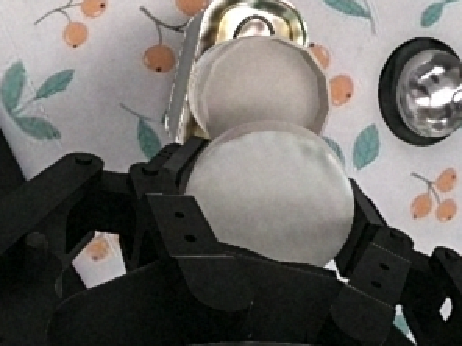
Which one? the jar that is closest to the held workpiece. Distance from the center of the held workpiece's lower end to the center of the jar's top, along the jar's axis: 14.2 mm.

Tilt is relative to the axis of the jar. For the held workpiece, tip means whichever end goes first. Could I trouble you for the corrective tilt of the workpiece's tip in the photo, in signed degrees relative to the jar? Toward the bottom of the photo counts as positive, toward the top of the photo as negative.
+5.1°
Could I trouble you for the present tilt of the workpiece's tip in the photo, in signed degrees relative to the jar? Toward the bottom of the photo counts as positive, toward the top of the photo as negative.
-5.1°
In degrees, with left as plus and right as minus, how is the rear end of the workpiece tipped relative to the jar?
+13.9°
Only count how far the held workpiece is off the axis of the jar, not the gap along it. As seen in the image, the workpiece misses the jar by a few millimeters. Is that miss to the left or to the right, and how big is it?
To the left, 3.7 mm
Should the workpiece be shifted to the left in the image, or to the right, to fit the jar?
It should be shifted to the right.
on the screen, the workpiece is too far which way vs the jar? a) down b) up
a
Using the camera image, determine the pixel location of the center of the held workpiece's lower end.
(268, 199)
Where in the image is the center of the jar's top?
(269, 102)
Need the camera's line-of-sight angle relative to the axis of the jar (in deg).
16.7
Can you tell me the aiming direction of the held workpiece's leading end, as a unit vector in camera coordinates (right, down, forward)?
[0.07, -0.38, 0.92]
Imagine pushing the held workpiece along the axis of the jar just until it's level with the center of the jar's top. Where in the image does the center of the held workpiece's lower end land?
(258, 187)
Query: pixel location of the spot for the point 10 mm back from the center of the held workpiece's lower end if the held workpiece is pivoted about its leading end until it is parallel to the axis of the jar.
(276, 208)
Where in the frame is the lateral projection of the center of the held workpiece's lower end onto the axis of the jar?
(281, 106)
